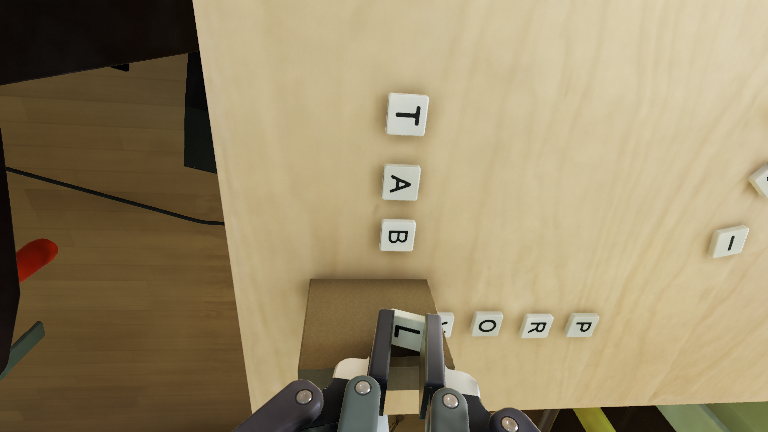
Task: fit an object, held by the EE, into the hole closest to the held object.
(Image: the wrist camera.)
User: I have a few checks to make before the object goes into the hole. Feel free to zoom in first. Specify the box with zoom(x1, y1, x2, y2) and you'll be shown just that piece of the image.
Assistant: zoom(350, 290, 460, 400)
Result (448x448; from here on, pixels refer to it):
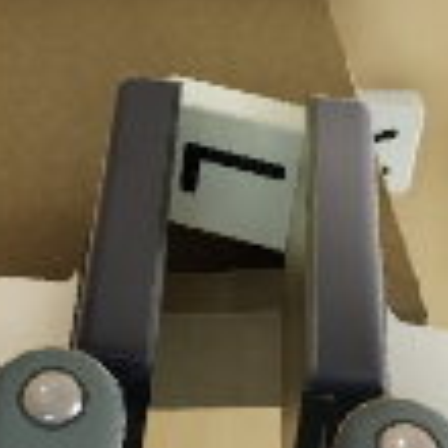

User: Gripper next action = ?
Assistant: Twist the object 20 degrees counterclockwise, as seen from its tail end. Then push it straight in.

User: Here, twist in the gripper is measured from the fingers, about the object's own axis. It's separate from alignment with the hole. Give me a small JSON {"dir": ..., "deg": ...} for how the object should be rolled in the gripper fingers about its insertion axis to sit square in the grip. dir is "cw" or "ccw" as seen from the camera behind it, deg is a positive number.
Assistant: {"dir": "ccw", "deg": 9}

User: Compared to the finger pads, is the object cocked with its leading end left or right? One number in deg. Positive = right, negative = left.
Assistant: 0

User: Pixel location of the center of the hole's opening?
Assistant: (208, 239)

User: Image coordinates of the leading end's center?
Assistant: (226, 224)

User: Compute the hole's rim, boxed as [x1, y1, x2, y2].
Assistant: [103, 207, 317, 273]

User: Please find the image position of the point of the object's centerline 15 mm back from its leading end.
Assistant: (240, 128)

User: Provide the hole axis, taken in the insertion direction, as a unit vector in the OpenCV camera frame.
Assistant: [-0.08, 0.88, 0.46]
